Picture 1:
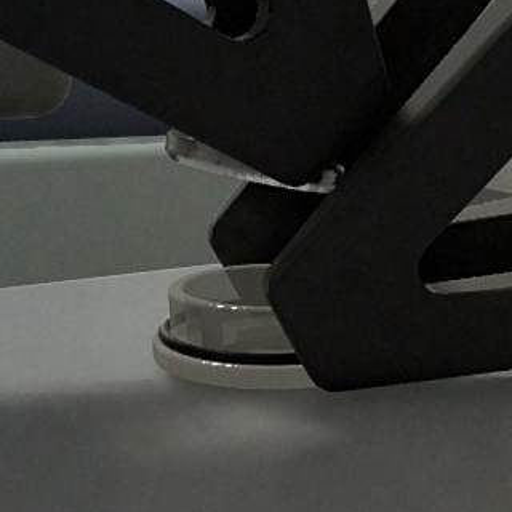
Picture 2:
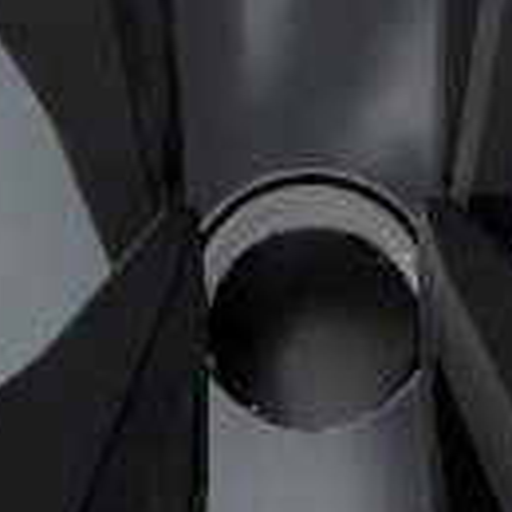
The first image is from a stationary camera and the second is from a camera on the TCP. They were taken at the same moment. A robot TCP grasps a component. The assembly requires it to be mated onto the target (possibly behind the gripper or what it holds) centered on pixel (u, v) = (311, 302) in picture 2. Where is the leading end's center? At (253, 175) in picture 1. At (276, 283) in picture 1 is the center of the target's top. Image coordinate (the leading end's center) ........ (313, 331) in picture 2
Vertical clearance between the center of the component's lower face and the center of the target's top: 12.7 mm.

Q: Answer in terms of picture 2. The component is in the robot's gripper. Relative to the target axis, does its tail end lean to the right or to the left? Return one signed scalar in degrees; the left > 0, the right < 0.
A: 1
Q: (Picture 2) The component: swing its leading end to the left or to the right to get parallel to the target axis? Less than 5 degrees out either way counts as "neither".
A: neither
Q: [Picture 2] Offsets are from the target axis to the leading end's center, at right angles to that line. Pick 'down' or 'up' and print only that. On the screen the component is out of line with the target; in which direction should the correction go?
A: up
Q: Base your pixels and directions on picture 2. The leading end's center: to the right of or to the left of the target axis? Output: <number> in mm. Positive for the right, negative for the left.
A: 0.0
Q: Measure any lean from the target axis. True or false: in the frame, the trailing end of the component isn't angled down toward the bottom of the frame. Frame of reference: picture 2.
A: True
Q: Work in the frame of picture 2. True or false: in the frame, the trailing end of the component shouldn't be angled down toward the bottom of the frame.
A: False
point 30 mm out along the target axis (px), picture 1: (268, 10)
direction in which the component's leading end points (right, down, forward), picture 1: [-0.21, 0.94, 0.28]
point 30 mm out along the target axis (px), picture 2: (316, 316)
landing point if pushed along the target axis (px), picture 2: (311, 324)
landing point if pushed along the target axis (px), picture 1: (257, 284)
